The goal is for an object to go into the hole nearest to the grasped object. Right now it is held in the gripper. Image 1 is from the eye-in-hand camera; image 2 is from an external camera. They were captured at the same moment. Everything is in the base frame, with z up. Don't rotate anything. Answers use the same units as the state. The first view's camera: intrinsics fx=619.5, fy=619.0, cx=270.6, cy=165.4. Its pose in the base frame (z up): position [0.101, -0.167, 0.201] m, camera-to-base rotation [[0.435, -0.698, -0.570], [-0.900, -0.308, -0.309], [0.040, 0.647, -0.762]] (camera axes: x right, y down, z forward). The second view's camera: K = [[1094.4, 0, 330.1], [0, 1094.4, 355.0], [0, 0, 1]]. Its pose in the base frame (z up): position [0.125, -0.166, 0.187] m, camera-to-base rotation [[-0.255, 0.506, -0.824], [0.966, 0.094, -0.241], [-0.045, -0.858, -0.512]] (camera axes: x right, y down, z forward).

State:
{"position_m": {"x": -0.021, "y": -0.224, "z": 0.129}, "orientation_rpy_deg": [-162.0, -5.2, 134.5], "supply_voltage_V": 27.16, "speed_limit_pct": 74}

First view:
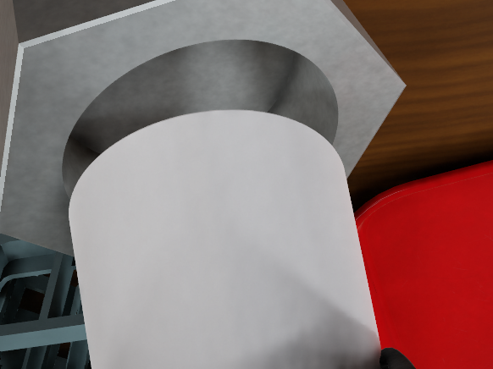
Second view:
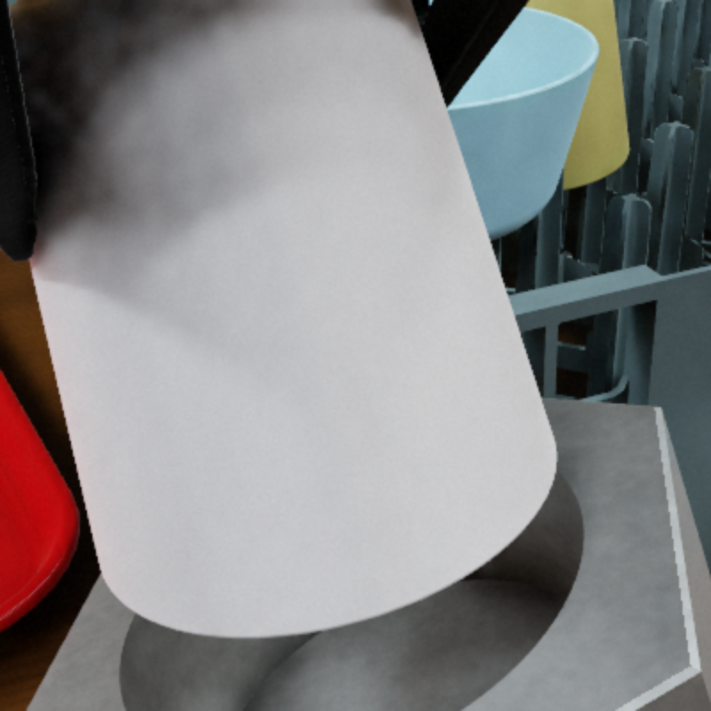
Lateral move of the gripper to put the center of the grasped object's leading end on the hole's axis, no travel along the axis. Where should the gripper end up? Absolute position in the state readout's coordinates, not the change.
{"x": -0.013, "y": -0.224, "z": 0.129}

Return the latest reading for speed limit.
74%
